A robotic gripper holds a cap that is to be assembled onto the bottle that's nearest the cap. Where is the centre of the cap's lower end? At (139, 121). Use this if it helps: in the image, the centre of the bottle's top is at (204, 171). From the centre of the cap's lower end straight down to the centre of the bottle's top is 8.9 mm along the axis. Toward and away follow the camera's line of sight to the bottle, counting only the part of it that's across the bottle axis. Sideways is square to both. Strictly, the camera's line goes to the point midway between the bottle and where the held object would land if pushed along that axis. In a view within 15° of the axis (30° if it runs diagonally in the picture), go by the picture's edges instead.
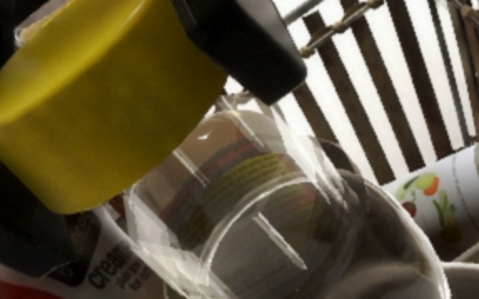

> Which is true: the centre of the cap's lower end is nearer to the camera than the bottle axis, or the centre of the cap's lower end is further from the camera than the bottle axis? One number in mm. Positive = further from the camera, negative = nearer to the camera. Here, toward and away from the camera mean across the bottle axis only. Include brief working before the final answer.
Leading end at (139, 121), bottle at (204, 171)
Gap along the axis ≈ 8.9 mm
Pushed straight on, it lands at (174, 158)
Its miss has a component of 29.9 px further from the camera
Scale that way ≈ 4.2 px/mm
Offset = 29.9 / 4.2 = 7.1 mm
Answer: 7.1

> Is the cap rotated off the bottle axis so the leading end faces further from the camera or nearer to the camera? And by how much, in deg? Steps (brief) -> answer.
If it were straight, the cap would be seen about 57° from end-on
It's seen about 71° from end-on
Its upper end leans 71 - 57 = 14° further from the camera, so its leading end points nearer to the camera
Answer: Nearer, 14°

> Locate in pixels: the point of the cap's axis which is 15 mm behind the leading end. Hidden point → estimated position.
(68, 45)

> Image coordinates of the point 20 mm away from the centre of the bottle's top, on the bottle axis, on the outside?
(120, 82)

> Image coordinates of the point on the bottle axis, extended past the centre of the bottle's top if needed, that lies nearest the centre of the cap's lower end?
(169, 133)
